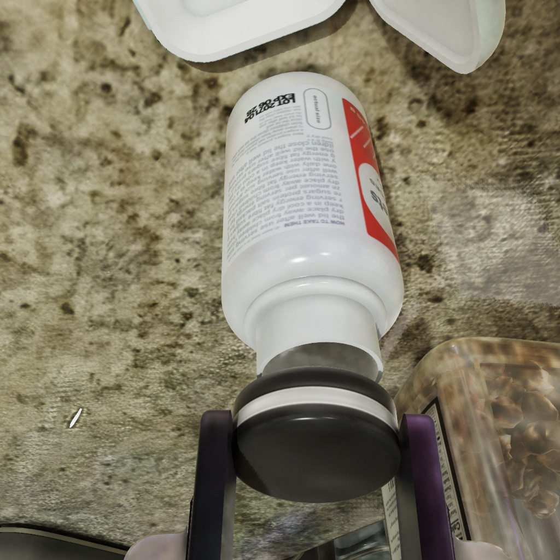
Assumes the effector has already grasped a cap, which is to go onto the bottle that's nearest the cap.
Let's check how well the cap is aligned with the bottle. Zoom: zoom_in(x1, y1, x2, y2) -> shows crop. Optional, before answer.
zoom_in(170, 270, 440, 540)
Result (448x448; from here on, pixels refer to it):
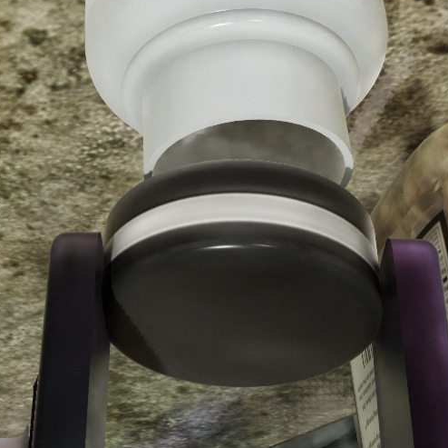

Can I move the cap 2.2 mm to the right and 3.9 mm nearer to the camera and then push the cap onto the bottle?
No. Tilt the cap's back end 3.7° to the right and 3.7° further from the camera, pivoting on its leading end. Then make that move, and guide it straight on.

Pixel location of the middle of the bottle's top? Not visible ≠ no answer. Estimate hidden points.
(247, 176)

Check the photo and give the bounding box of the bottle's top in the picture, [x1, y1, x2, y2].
[144, 115, 353, 228]

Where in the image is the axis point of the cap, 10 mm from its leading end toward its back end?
(238, 299)

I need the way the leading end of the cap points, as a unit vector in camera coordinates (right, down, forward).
[0.03, -0.71, 0.70]

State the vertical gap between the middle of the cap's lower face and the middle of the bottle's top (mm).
8.1 mm

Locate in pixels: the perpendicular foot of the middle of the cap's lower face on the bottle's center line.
(252, 223)
